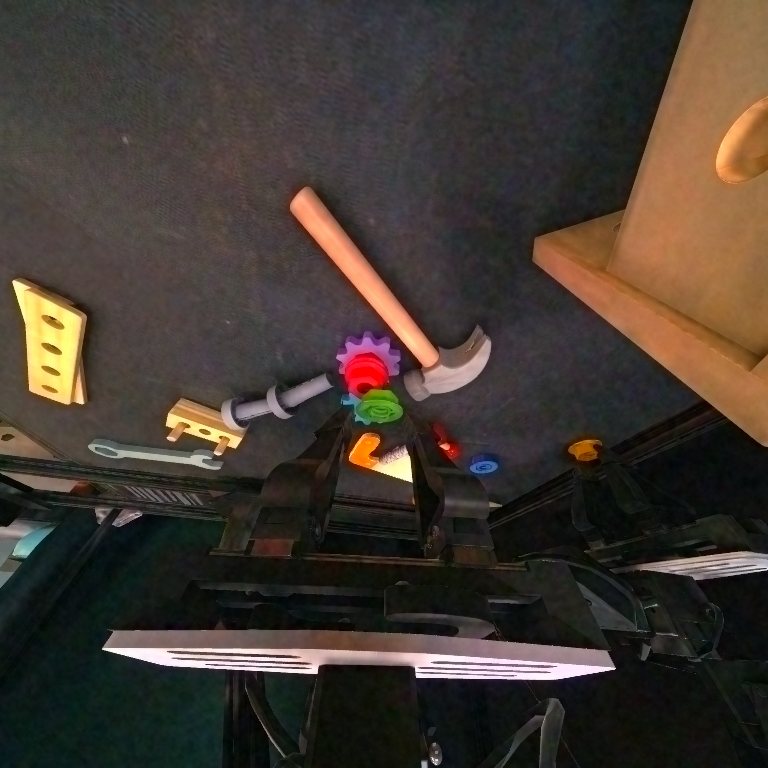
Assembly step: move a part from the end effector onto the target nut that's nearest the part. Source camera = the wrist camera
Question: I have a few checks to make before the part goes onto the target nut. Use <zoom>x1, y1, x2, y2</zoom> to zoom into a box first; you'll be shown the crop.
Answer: <zoom>310, 350, 420, 460</zoom>
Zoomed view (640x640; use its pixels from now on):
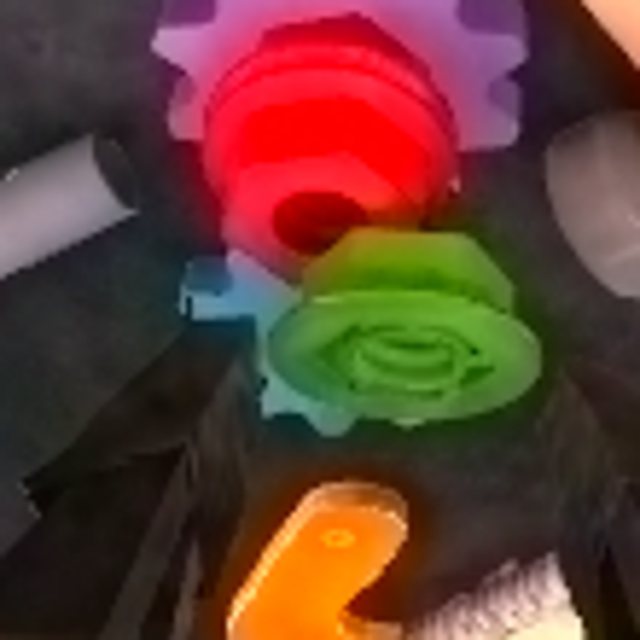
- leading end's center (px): (408, 278)
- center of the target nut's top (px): (320, 226)
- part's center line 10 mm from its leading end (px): (404, 347)
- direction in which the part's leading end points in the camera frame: [0.04, -0.83, 0.55]
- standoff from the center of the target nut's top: 0.4 cm
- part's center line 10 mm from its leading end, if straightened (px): (404, 338)

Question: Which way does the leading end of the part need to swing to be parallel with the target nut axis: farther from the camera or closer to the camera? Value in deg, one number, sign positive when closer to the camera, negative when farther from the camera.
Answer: -11.5

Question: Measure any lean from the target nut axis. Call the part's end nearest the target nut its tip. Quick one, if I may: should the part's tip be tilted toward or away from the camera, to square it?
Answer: Away

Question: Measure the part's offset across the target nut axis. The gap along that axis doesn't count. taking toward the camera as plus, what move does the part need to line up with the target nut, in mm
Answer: +4 mm
